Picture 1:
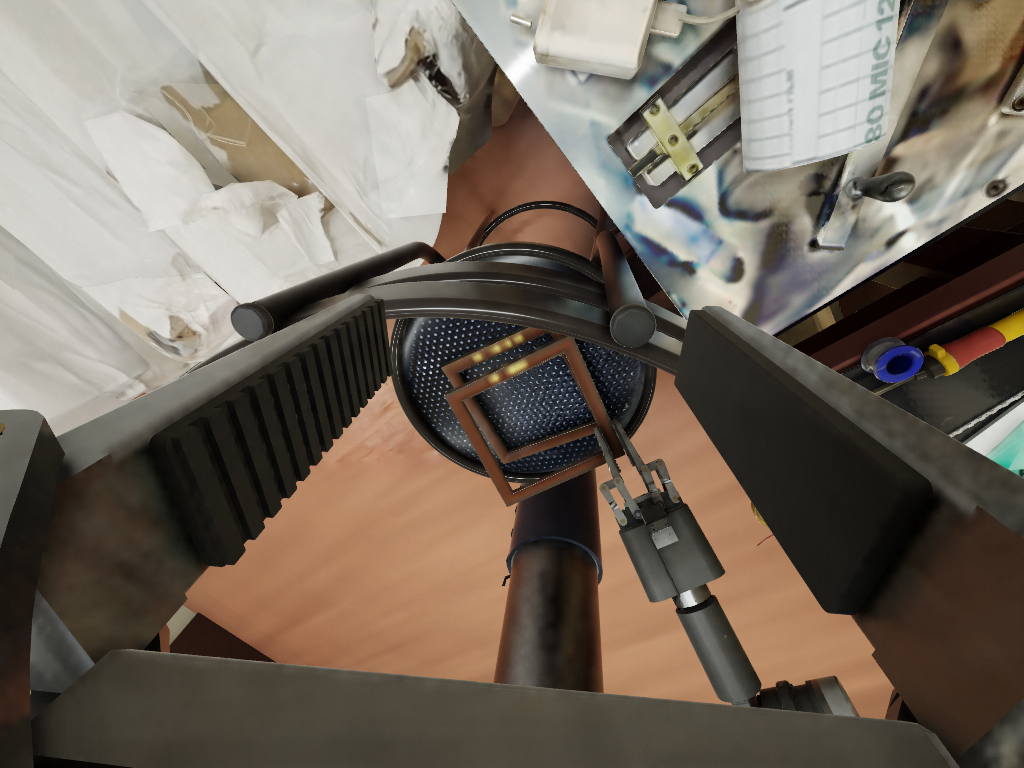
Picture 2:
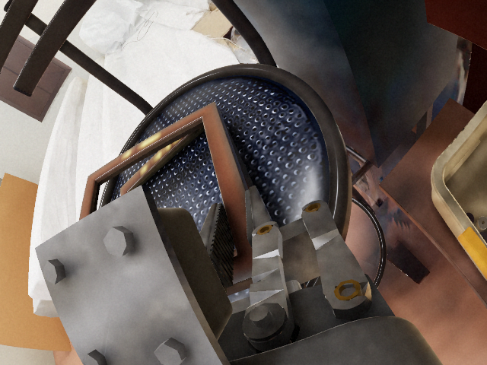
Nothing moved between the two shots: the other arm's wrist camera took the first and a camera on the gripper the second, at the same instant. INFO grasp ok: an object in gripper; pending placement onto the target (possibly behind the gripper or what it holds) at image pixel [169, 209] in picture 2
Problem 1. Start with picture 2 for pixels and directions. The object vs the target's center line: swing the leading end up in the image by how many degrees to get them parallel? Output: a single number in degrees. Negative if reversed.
+14
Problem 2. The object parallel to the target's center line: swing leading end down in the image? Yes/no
No
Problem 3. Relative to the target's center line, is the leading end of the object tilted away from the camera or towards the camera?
Away
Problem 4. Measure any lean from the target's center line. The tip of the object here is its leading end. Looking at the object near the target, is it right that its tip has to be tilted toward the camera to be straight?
Yes
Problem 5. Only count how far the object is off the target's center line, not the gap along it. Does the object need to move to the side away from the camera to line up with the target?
Yes
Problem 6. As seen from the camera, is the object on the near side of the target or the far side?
near
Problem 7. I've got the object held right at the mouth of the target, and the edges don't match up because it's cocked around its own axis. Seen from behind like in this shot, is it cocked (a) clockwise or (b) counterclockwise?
a
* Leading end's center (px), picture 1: (536, 422)
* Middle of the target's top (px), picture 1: (526, 397)
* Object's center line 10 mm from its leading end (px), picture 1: (537, 424)
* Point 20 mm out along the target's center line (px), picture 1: (525, 405)
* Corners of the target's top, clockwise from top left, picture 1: (440, 367), (556, 314), (612, 427), (502, 464)
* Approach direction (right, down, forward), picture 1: [0.14, -0.46, 0.88]
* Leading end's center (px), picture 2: (150, 214)
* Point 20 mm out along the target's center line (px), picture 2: (154, 203)
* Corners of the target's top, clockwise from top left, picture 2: (119, 188), (212, 103), (276, 249), (134, 320)
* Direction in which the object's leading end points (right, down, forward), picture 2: [0.36, 0.56, 0.75]
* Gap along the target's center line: 35 mm
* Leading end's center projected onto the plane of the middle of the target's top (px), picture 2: (178, 224)
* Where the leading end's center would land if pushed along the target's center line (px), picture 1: (538, 408)
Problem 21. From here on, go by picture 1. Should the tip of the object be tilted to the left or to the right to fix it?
The tip should be tilted to the right.
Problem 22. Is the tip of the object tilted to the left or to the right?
The tip is tilted to the left.
